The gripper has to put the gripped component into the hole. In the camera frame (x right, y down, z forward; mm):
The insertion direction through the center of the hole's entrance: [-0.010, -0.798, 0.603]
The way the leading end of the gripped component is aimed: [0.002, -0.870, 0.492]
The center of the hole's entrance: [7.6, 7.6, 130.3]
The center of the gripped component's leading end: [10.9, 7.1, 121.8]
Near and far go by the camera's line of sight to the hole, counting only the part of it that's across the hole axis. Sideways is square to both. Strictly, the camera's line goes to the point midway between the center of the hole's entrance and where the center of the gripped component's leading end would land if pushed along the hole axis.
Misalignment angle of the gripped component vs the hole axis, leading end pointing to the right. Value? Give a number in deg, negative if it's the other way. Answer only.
1
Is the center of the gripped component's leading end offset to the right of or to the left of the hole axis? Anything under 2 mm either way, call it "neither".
right
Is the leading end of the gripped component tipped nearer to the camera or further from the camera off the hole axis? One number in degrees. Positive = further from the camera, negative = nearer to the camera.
-7
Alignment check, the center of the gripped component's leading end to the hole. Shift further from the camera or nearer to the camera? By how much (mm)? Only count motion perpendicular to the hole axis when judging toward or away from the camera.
further, 6.8 mm
